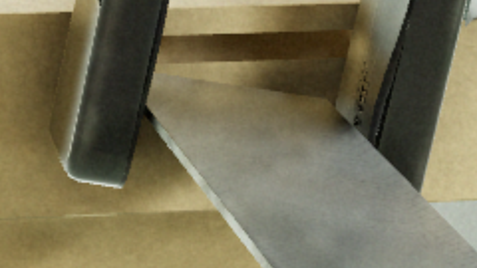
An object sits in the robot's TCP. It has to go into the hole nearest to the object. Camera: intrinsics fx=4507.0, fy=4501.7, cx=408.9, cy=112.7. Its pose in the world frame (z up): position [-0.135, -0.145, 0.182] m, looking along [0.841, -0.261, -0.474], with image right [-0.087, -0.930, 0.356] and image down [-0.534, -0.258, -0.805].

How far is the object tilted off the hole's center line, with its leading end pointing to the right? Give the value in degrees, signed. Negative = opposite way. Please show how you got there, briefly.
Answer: Leading end at (220, 87)
50 mm back along its center line: (297, 174)
If it were straight, that would be at (299, 179)
The difference has a component of 2.0 px to the left
At about 9.1 px/mm, that's 2.0 / 9.1 = 0.2 mm
Its back end leans asin(0.2 / 50) = 0° that way
Final answer: 0
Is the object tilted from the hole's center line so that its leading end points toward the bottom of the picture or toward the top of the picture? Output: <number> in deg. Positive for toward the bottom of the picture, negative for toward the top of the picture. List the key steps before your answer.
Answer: Leading end at (220, 87)
50 mm back along its center line: (297, 174)
If it were straight, that would be at (299, 179)
The difference has a component of 5.3 px toward the top of the picture
At about 9.01 px/mm, that's 5.3 / 9.01 = 0.6 mm
Its back end leans asin(0.6 / 50) = 1° that way, so its leading end points toward the bottom of the picture
Final answer: +1
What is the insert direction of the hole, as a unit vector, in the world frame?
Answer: [0.93, 0.00, -0.36]
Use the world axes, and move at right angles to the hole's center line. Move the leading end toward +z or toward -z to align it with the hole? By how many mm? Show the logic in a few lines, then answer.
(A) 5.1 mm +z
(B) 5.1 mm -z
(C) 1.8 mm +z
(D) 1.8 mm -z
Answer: Move to the right ≈ 3.9 mm, along [0.11, -0.95, 0.29]
Move toward the bottom of the picture ≈ -4.5 mm, along [-0.35, -0.31, -0.89]
z: 3.9 × 0.29 + -4.5 × -0.89 = 5.1 mm
Final answer: A
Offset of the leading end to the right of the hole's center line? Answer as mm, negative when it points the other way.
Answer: -3.9
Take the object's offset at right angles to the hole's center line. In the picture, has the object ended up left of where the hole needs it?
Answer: Yes
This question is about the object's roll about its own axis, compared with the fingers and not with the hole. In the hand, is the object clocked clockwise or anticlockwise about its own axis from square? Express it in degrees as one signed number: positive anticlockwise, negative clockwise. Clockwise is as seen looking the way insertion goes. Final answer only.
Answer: +1
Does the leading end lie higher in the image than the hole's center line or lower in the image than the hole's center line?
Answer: lower
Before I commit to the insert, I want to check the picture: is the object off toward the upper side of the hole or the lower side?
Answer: It's off toward the lower side in the picture.
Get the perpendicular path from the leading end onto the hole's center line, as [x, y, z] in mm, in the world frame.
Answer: [2.0, -2.4, 5.1]
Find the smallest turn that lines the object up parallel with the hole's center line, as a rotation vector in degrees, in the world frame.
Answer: [0, -1, 0]
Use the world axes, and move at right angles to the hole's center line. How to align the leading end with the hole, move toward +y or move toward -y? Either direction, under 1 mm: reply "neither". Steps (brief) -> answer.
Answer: Move to the right ≈ 3.9 mm, along [0.11, -0.95, 0.29]
Move toward the bottom of the picture ≈ -4.5 mm, along [-0.35, -0.31, -0.89]
y: 3.9 × -0.95 + -4.5 × -0.31 = -2.3 mm
Final answer: -y
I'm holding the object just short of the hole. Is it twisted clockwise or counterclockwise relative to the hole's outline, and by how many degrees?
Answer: Clockwise, 11 degrees.
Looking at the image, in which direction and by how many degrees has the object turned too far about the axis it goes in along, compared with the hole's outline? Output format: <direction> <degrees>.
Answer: clockwise 11
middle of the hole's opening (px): (251, 46)
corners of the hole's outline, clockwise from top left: (133, 36), (368, 28), (367, 57), (133, 65)
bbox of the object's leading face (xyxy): [113, 66, 327, 108]
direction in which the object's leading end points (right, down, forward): [-0.21, -0.19, 0.96]
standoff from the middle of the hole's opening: 1.1 mm
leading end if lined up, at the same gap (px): (253, 48)
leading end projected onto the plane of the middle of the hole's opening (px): (219, 85)
